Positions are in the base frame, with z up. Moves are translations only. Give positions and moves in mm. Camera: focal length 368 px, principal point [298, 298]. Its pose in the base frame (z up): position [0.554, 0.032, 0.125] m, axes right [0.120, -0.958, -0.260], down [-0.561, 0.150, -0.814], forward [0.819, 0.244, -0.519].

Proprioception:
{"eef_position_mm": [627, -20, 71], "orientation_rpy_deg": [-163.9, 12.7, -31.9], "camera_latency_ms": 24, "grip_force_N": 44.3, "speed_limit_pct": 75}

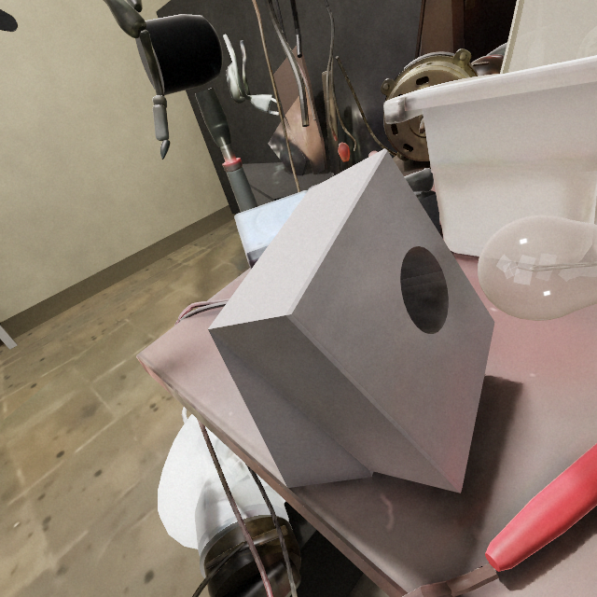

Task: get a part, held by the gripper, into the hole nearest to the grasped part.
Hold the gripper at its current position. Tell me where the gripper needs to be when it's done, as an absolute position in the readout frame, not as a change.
[627, -20, 71]
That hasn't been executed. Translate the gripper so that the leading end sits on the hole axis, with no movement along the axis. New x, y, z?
[625, -19, 70]
